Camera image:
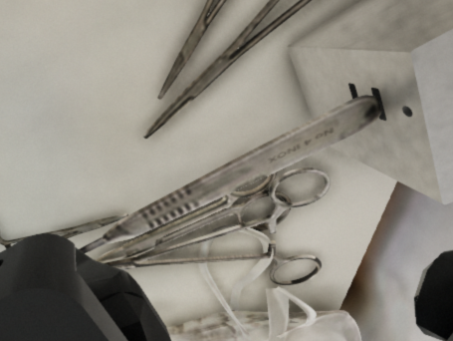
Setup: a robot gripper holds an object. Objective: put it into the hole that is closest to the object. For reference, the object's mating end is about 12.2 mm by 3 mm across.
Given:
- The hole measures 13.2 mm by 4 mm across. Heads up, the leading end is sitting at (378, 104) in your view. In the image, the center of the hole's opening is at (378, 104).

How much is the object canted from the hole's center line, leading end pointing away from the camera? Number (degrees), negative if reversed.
5
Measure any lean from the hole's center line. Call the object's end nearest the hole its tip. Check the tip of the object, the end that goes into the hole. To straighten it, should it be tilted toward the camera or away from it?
Toward the camera
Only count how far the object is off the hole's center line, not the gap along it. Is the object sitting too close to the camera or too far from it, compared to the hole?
Too close
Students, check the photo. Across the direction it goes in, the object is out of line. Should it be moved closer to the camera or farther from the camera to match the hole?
Farther
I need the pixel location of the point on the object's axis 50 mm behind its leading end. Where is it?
(236, 174)
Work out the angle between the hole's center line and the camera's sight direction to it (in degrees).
66°
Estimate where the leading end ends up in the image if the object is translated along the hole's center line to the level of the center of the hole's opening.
(382, 102)
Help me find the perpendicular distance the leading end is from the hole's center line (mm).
2.3 mm
